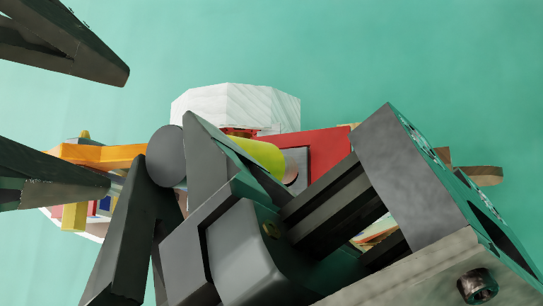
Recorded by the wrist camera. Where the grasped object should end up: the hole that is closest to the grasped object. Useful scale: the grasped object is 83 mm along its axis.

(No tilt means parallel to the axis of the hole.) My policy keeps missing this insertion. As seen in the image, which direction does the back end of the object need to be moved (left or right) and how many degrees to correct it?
Right, 9.6 degrees

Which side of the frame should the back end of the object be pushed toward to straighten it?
Right

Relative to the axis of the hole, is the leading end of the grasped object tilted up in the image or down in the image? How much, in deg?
up, 9.7 degrees

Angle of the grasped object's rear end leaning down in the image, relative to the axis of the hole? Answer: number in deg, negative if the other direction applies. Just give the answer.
9.7

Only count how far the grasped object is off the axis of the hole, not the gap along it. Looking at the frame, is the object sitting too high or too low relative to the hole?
Too low

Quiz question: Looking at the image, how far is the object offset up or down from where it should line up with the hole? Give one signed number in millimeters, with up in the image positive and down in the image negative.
-1.1 mm
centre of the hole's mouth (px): (284, 173)
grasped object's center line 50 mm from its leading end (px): (225, 162)
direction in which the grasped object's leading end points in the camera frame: [0.53, 0.08, 0.85]
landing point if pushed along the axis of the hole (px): (294, 174)
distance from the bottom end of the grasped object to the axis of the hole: 5.6 mm
